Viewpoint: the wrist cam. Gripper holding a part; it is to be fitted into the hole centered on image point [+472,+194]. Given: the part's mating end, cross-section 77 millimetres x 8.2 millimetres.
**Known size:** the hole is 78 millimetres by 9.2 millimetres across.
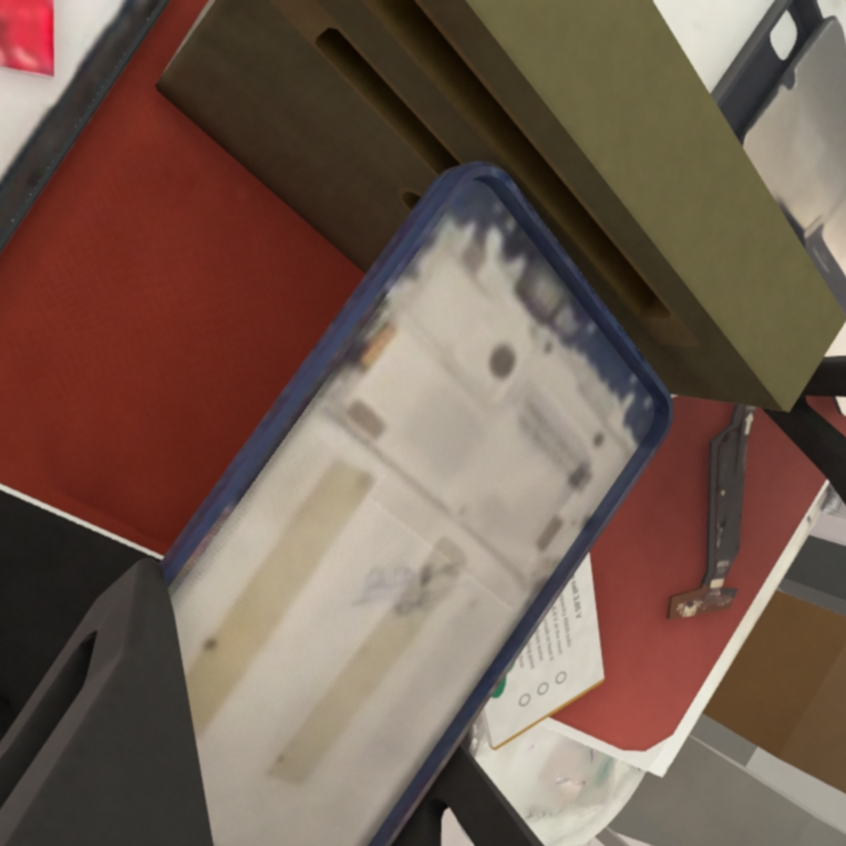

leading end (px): (587,293)
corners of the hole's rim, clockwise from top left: (312,41), (332,23), (598,315), (570,314)
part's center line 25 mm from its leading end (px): (517,394)
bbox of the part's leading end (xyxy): [471, 153, 680, 399]
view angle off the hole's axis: 65 degrees
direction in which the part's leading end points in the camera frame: [0.57, -0.82, 0.06]
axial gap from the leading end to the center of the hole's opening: 4 mm
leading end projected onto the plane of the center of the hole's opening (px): (596,277)
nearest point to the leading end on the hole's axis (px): (462,210)
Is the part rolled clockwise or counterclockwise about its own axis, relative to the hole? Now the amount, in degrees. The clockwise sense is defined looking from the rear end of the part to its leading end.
1 degree clockwise
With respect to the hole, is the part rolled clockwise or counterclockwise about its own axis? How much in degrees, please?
1 degree clockwise
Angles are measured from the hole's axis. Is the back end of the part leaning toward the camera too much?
Yes
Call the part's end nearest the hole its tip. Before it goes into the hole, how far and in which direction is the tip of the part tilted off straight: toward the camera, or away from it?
3° away from the camera
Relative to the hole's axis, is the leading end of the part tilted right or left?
right
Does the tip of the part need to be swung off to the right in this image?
No.
